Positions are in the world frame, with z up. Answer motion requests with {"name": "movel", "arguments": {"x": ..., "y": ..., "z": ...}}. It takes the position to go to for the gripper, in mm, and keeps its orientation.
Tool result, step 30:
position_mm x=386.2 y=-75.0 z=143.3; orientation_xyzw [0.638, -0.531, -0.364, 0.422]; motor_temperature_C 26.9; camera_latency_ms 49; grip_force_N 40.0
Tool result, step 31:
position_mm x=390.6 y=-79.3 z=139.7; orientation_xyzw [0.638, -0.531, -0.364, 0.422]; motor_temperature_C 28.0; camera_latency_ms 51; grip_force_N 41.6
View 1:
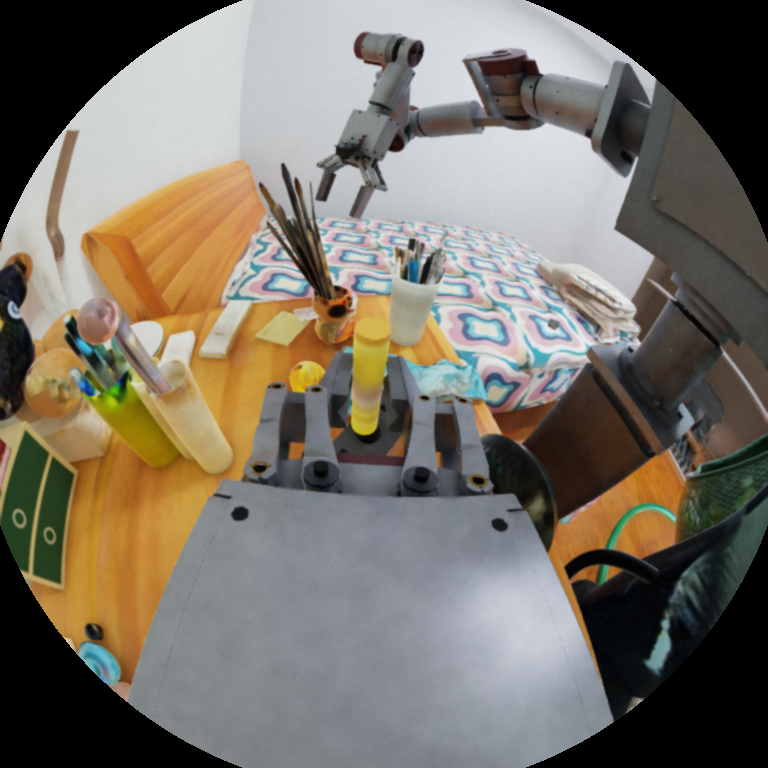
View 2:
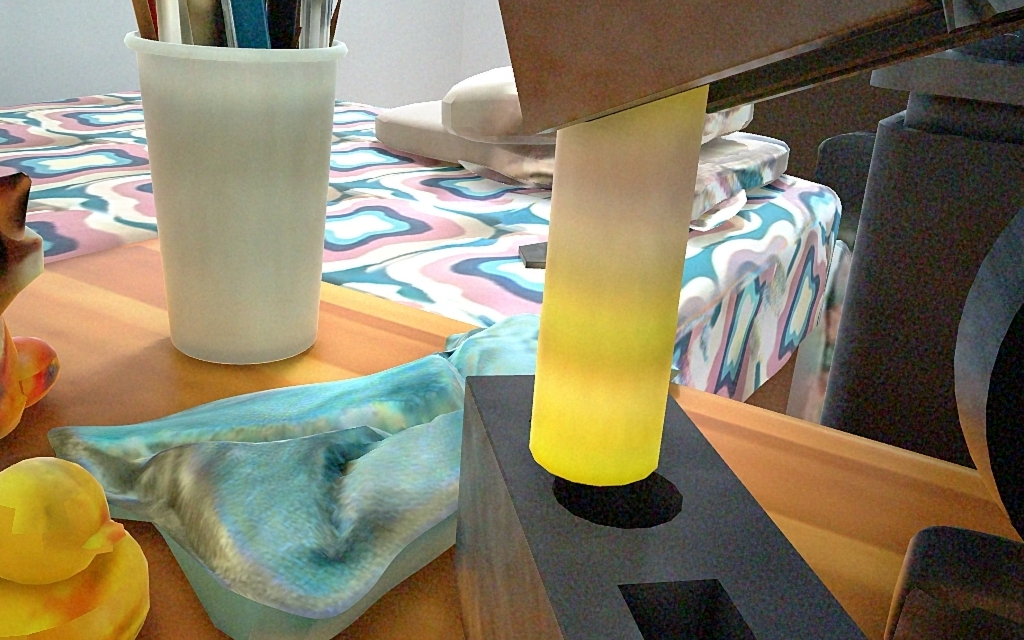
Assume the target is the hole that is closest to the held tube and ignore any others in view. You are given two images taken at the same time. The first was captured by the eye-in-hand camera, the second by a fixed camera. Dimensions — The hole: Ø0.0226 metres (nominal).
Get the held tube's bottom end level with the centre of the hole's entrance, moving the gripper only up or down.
{"name": "movel", "arguments": {"x": 390.6, "y": -79.3, "z": 131.8}}
